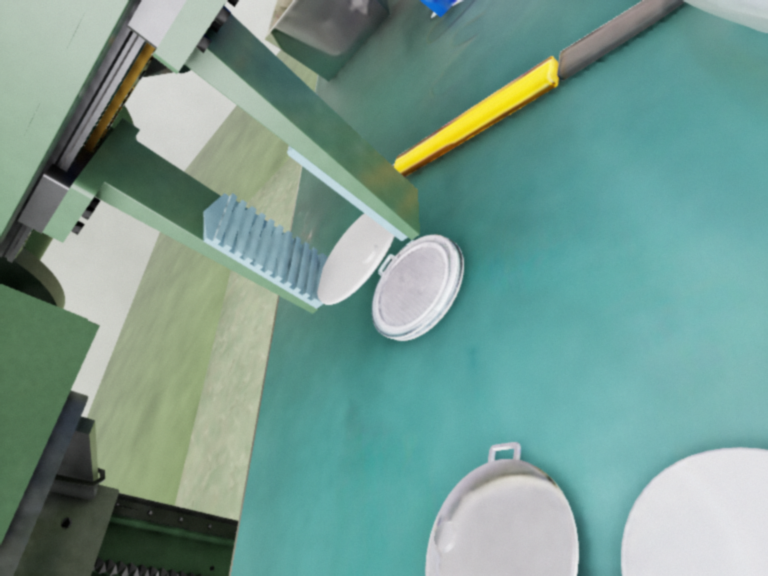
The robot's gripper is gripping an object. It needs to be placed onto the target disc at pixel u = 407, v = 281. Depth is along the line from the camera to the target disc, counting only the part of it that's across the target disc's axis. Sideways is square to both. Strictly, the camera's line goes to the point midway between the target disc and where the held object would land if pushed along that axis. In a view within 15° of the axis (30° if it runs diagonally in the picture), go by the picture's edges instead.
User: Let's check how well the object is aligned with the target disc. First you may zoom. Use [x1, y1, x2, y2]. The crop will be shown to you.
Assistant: [250, 160, 480, 390]
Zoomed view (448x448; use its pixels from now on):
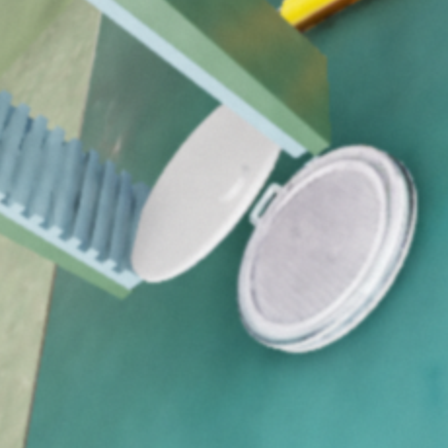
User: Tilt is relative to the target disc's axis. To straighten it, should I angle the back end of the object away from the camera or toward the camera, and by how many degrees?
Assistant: Toward the camera, 7 degrees
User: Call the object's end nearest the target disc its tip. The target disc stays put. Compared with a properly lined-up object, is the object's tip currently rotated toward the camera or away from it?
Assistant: The tip is rotated 7° toward the camera.
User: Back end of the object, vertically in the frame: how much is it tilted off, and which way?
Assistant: 3°, up
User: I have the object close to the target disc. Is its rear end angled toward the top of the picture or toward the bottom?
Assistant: Top
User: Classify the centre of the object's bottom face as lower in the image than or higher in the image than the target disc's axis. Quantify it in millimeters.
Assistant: 0 mm
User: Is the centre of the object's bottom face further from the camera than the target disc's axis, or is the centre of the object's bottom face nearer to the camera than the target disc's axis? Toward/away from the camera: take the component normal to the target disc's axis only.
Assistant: Further
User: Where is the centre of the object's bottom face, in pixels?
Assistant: (215, 172)
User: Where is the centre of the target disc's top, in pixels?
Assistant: (307, 236)
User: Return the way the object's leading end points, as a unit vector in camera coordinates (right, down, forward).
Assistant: [0.73, 0.53, 0.43]
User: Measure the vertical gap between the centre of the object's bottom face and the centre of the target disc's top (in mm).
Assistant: 22 mm
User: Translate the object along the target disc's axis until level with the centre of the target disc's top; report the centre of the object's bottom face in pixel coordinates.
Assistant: (298, 227)
